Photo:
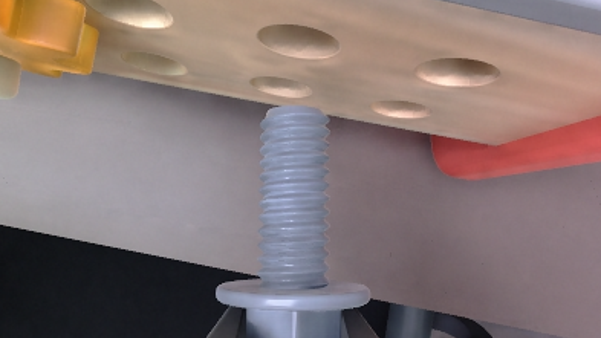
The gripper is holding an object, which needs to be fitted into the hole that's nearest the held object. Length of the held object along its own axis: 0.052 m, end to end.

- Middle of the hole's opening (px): (298, 42)
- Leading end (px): (297, 112)
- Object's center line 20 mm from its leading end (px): (296, 199)
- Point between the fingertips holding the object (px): (292, 323)
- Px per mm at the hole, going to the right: 4.8
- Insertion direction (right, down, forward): [0.15, -0.98, 0.15]
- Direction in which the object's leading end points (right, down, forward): [0.01, -0.99, 0.16]
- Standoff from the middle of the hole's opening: 11.9 mm
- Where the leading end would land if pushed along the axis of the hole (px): (304, 63)
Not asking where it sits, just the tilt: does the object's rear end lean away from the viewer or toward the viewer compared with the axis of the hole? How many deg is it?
0°
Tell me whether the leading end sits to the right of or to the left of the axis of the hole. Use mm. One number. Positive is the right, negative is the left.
2.2
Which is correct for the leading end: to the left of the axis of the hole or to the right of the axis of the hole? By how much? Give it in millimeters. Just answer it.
Right, 2.2 mm
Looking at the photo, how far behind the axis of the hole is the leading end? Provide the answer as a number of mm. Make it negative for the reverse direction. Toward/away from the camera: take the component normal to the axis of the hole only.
11.7
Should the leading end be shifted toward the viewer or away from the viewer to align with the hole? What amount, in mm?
Toward, 11.7 mm
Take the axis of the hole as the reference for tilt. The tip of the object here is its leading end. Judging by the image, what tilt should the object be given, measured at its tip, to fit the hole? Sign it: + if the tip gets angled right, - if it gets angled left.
8°
